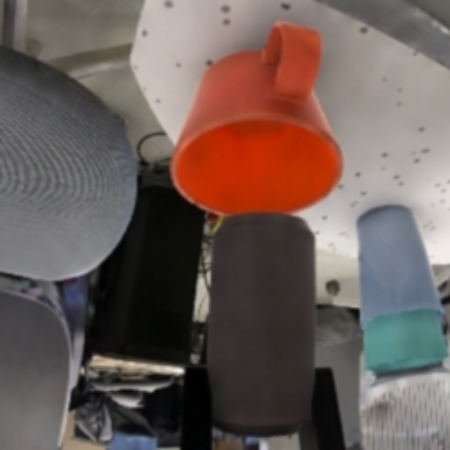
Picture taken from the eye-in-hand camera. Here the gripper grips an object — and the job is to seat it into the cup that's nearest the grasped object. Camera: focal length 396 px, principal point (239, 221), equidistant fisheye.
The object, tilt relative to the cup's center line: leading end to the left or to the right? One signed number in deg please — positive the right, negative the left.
3
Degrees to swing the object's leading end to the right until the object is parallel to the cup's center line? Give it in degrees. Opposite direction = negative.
-3
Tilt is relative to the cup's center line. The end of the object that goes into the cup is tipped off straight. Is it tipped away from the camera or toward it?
toward
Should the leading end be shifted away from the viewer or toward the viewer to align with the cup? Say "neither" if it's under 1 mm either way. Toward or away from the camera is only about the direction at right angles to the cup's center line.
Away
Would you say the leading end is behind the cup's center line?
No
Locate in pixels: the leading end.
(264, 224)
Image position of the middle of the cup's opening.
(257, 176)
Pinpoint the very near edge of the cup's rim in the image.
(254, 120)
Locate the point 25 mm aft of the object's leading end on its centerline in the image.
(262, 317)
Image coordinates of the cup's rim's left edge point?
(177, 180)
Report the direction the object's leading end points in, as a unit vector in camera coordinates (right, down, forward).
[0.03, -0.96, 0.27]
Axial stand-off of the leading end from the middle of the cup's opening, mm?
25.8 mm
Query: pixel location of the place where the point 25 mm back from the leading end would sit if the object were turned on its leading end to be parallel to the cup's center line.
(266, 313)
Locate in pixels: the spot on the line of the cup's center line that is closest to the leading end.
(259, 246)
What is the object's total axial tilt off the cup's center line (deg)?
14
